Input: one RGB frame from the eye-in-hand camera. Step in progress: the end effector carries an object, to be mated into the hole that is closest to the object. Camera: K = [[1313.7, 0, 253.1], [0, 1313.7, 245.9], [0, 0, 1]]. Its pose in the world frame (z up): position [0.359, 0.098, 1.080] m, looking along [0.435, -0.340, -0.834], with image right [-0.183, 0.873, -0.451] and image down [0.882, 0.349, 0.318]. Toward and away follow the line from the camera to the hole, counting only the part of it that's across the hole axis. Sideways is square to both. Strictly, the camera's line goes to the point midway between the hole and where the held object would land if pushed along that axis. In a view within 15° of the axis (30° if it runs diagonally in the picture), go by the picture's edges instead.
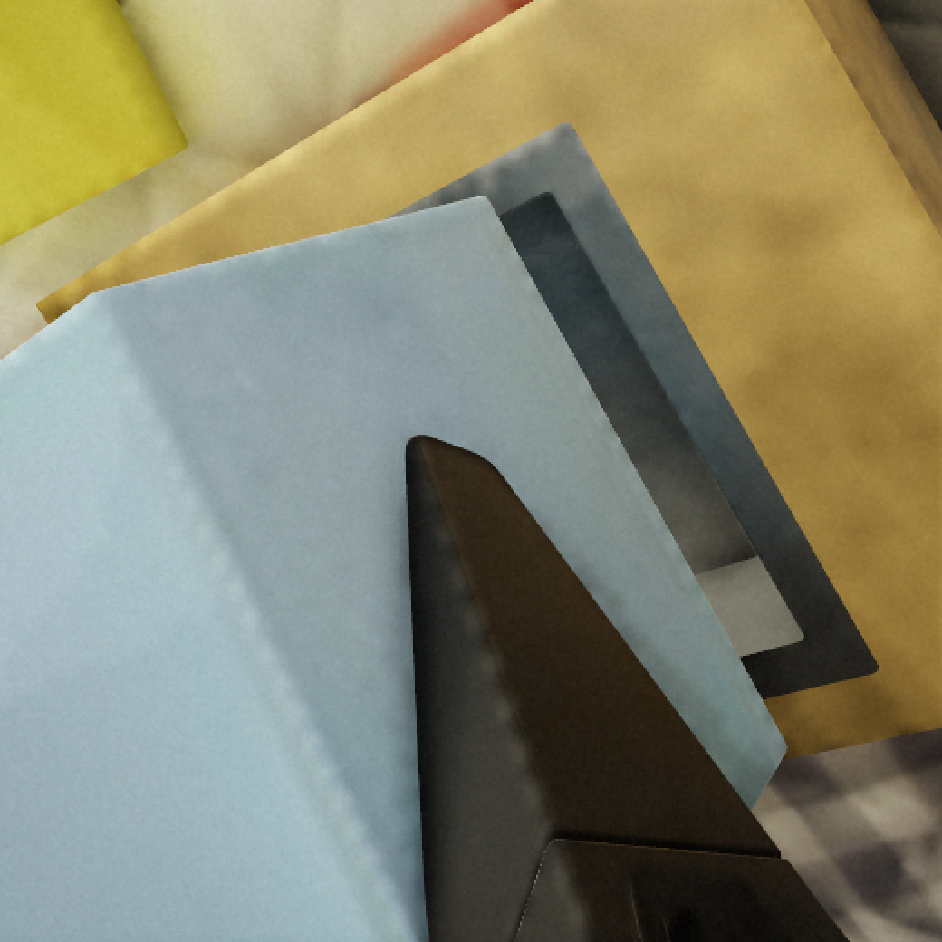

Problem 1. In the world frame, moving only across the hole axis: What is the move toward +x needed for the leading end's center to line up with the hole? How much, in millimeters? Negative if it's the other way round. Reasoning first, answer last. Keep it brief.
Move to the right ≈ 1.2 mm, along [0.23, 0.97, 0.00]
Move away from the viewer ≈ 5.3 mm, along [0.97, -0.23, 0.00]
x: 1.2 × 0.23 + 5.3 × 0.97 = 5.4 mm
Answer: 5.4
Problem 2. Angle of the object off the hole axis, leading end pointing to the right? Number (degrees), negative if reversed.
12
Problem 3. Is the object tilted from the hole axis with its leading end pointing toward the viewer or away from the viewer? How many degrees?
away, 5°
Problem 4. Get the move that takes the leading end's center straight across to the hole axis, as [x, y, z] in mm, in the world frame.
[5.4, 0.0, 0.0]
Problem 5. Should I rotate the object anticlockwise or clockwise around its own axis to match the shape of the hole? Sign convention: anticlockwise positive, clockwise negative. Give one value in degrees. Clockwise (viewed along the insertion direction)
-5
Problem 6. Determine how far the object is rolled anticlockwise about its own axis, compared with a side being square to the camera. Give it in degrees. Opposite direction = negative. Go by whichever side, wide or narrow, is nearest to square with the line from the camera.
-7
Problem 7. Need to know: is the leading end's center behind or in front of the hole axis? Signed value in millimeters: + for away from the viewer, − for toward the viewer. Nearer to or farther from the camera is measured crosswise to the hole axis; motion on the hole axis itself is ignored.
-5.3
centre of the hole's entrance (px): [466, 496]
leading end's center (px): [409, 562]
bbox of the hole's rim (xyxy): [176, 190, 813, 744]
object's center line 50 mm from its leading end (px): [112, 759]
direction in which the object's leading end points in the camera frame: [0.58, -0.13, 0.80]
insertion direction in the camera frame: [0.45, -0.32, 0.83]
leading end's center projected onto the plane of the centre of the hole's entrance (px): [477, 463]
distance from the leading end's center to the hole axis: 5.4 mm
